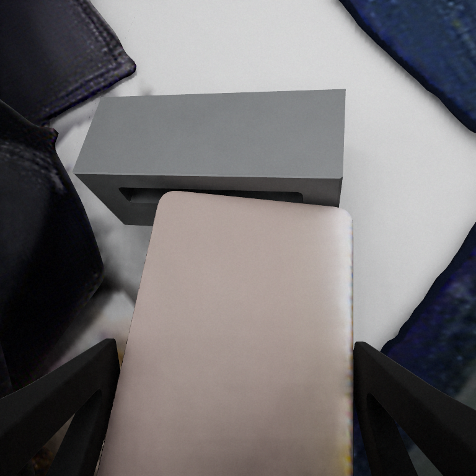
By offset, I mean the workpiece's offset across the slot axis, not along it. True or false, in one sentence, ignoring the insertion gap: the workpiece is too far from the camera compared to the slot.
False, it is not too far from the camera.
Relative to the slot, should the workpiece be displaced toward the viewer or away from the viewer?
Away from the viewer
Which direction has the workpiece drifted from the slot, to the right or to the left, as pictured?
It has drifted to the right.
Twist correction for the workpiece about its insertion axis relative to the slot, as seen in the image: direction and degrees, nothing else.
counterclockwise 10.3°
